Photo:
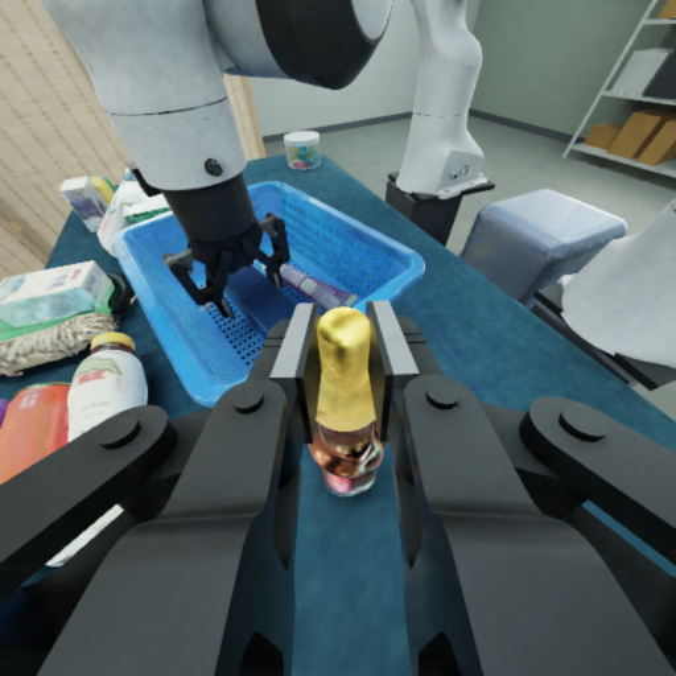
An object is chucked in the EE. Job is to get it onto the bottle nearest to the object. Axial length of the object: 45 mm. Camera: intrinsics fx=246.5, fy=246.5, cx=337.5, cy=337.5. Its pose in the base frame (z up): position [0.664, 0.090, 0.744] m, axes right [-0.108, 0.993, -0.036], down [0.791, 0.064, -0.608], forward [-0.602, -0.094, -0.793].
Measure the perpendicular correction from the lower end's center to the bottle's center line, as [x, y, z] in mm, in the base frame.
[-4.9, -0.6, 0.0]
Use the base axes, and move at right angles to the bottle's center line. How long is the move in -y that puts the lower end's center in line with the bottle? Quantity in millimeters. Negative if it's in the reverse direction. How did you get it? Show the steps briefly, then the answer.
Move right ≈ 0.0 mm, along [-0.12, 0.99, 0.00]
Move away from the camera ≈ 4.9 mm, along [-0.99, -0.12, 0.00]
y: 0.0 × 0.99 + 4.9 × -0.12 = -0.6 mm
So: +0.6
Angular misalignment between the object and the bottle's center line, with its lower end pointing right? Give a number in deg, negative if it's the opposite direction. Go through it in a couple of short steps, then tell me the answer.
Lower end at (344, 391)
30 mm back along its center line: (344, 353)
If it were straight, that would be at (343, 353)
The difference has a component of 0.6 px right
At about 2.92 px/mm, that's 0.6 / 2.92 = 0.2 mm
Its upper end leans asin(0.2 / 30) = 0° that way
So: 0
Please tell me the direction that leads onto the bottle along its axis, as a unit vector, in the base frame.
[0.00, 0.00, -1.00]
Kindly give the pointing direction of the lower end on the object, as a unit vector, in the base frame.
[0.00, -0.01, -1.00]
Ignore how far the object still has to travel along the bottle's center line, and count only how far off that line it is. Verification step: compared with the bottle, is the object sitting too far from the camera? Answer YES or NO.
NO
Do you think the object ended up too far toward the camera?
Yes
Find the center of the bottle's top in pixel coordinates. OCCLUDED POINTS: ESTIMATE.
(345, 412)
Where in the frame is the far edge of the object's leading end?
(343, 357)
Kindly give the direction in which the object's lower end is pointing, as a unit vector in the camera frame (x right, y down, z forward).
[0.03, 0.60, 0.80]
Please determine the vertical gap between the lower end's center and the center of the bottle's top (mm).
38.7 mm
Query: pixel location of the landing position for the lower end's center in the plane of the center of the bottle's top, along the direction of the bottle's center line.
(345, 421)
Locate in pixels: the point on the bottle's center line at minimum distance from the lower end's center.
(344, 381)
